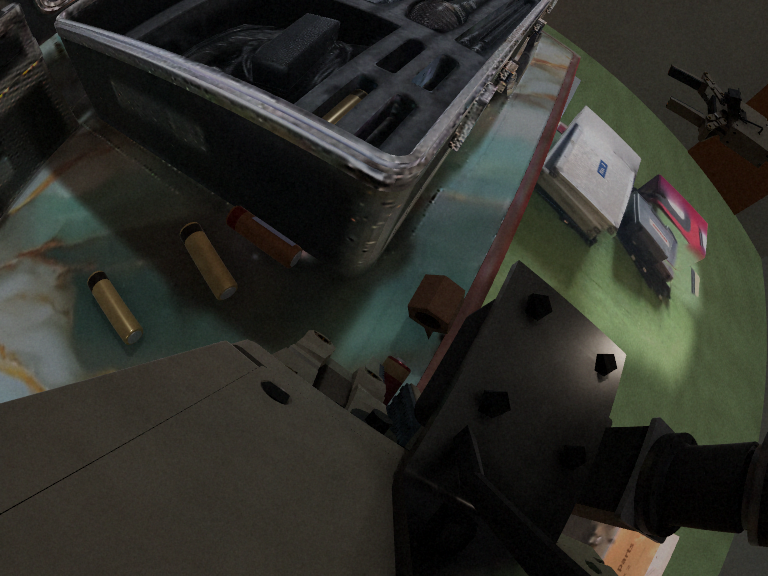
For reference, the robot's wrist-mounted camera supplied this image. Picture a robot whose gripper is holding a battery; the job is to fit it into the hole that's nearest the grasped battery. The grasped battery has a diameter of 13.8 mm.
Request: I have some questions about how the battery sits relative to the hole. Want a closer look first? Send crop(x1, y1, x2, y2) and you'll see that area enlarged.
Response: crop(350, 290, 470, 410)
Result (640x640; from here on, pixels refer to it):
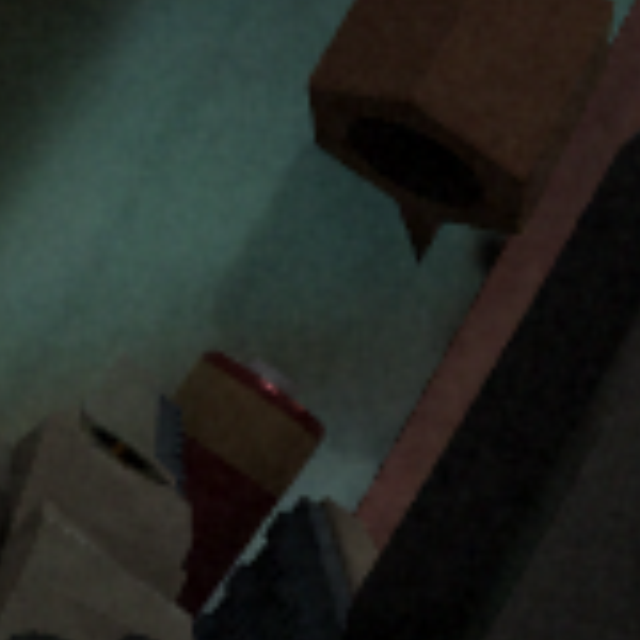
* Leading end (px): [277, 373]
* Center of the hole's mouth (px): [414, 162]
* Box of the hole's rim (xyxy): [346, 117, 483, 206]
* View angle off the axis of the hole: 68°
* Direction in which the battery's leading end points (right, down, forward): [0.58, -0.79, 0.22]
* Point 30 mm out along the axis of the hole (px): [263, 432]
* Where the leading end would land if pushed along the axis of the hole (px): [393, 167]
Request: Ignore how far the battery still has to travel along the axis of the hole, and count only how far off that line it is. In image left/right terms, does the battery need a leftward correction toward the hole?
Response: No
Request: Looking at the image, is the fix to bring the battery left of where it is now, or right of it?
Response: The fix is to bring it right.
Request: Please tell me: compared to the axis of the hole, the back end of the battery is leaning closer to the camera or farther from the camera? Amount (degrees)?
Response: Farther, 9°
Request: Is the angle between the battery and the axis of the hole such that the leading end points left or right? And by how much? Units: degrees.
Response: Right, 6°
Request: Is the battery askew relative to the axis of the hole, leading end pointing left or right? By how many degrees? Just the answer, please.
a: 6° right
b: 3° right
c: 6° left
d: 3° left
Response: a
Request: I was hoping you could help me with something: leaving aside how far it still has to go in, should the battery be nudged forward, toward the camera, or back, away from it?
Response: forward
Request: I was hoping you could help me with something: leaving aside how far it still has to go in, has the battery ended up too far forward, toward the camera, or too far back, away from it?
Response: back
